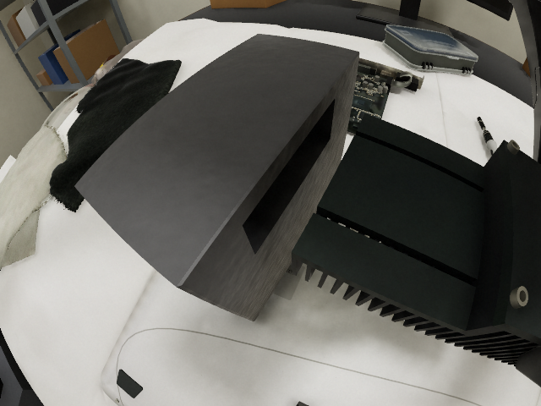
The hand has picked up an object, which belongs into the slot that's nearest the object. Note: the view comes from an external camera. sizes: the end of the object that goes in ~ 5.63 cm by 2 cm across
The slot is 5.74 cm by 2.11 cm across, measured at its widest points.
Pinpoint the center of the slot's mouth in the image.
(299,169)

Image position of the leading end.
(334,187)

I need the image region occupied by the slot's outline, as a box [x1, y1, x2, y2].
[242, 97, 335, 254]

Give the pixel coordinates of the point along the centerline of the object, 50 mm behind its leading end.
(469,249)

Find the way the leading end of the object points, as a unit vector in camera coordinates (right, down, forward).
[-0.86, -0.39, 0.34]

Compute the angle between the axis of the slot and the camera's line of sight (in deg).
73.4 deg

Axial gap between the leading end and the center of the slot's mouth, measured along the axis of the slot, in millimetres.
12 mm

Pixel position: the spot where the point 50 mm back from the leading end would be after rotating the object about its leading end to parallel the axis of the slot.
(468,251)

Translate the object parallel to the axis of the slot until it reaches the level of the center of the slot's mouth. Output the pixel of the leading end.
(299,172)

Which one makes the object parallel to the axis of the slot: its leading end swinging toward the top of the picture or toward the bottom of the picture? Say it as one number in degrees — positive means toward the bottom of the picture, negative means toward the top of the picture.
-1.0

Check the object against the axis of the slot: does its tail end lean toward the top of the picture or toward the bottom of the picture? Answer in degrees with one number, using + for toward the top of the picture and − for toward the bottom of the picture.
1.0

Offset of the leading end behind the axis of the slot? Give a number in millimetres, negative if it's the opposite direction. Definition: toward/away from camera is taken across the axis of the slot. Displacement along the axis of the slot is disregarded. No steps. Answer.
1
